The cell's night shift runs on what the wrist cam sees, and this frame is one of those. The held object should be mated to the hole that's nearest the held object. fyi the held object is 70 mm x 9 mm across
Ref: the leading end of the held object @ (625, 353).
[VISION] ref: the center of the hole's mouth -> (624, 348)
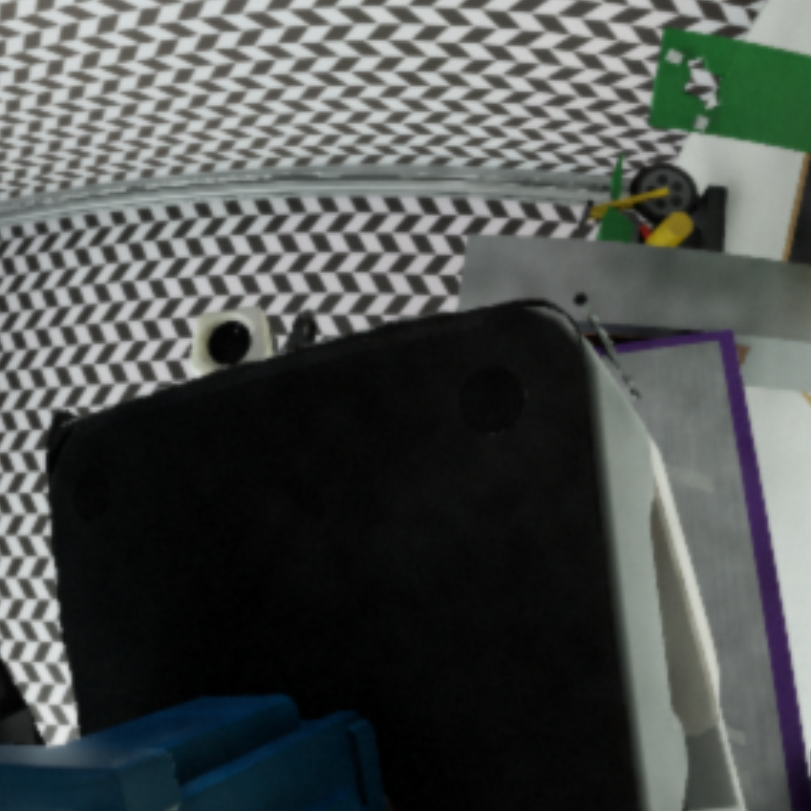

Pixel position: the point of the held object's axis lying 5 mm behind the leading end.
(625, 363)
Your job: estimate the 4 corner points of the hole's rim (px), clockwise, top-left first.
(514, 331), (734, 346), (726, 367), (513, 354)
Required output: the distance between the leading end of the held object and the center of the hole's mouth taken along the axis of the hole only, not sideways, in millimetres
4
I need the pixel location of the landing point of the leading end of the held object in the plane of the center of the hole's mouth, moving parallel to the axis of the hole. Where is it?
(624, 343)
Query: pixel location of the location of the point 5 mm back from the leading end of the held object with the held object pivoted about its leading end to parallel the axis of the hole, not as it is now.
(625, 364)
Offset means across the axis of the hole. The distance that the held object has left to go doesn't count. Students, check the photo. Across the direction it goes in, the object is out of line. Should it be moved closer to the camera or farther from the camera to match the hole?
Farther
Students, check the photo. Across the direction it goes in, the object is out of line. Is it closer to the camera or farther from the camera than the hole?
Closer
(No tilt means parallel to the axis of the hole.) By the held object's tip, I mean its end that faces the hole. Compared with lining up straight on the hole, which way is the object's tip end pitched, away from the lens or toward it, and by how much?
Away from the lens, 6°
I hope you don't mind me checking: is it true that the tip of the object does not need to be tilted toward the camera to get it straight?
No
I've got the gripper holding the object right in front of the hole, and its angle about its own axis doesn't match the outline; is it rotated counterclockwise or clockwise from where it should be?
It's rotated 18° counterclockwise from where it should be.
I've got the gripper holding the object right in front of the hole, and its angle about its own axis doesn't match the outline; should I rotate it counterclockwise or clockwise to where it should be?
Rotate it 18° clockwise.
